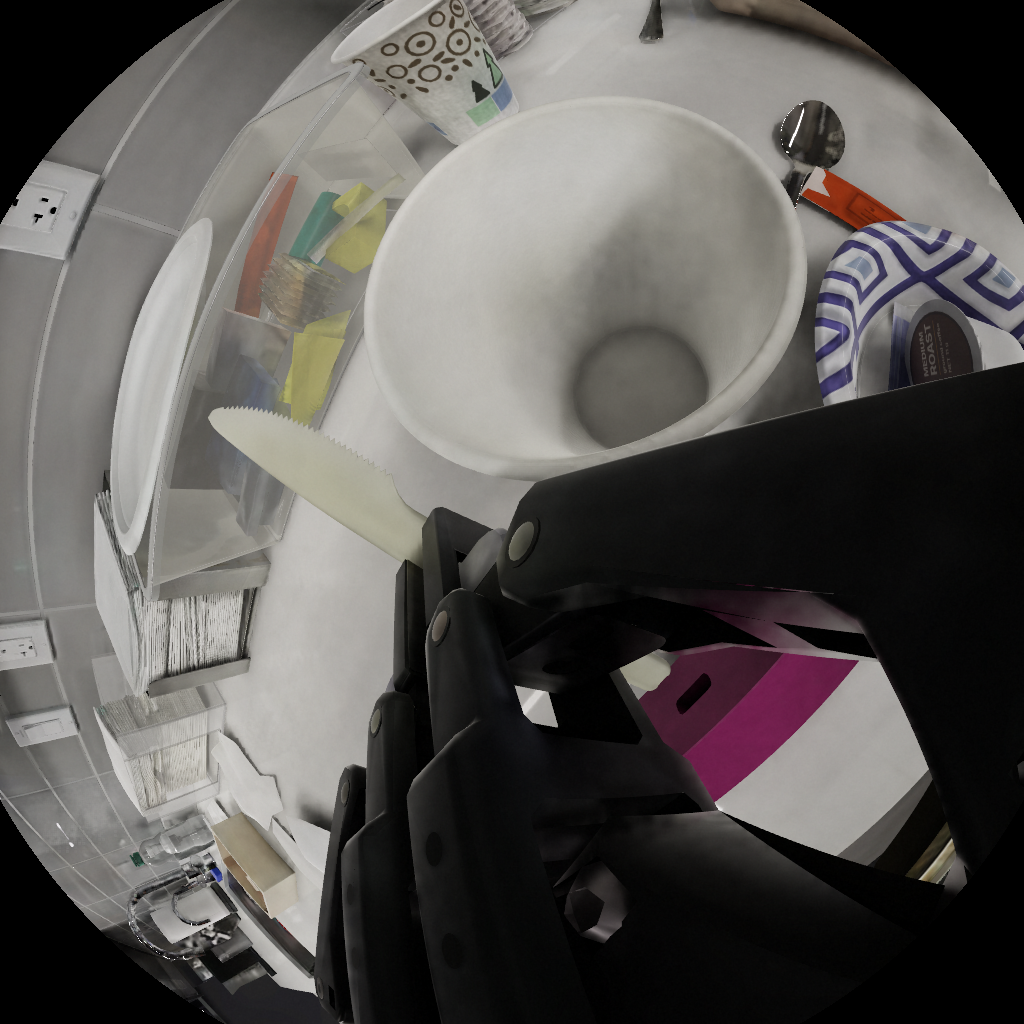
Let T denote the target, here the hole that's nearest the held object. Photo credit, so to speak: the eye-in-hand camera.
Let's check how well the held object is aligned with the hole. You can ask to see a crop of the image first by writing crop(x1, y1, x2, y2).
crop(630, 660, 750, 780)
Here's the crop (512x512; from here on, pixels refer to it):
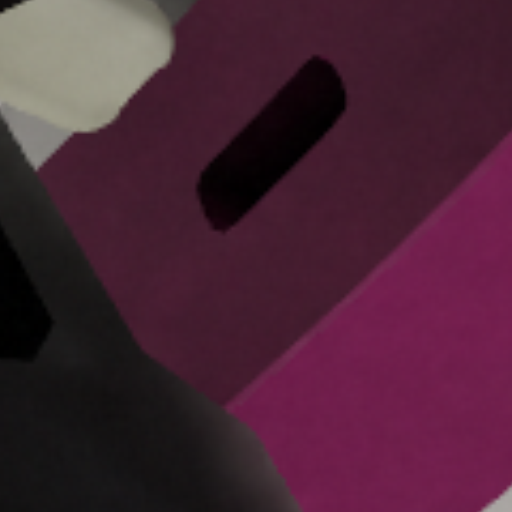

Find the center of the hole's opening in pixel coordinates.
[270, 144]

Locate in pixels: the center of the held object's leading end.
[136, 80]

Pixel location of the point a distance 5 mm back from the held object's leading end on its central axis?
[82, 53]

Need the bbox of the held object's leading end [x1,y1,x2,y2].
[87, 21, 186, 139]

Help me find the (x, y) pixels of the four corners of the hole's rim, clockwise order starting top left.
[322, 44], [355, 102], [216, 243], [190, 182]

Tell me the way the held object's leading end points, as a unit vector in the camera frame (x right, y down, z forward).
[0.85, 0.52, 0.09]

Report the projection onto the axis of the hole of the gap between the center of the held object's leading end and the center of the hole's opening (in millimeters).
17 mm

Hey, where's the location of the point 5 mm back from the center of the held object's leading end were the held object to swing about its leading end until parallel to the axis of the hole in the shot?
[82, 53]

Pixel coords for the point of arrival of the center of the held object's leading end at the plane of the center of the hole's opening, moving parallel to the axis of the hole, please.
[302, 162]

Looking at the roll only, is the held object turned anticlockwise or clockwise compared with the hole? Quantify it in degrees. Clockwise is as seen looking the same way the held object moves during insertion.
clockwise, 1°

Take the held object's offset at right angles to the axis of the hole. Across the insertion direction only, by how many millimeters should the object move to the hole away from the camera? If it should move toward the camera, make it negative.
+4 mm

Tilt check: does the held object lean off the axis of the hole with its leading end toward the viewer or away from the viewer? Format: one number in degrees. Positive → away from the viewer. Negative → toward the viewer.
-1
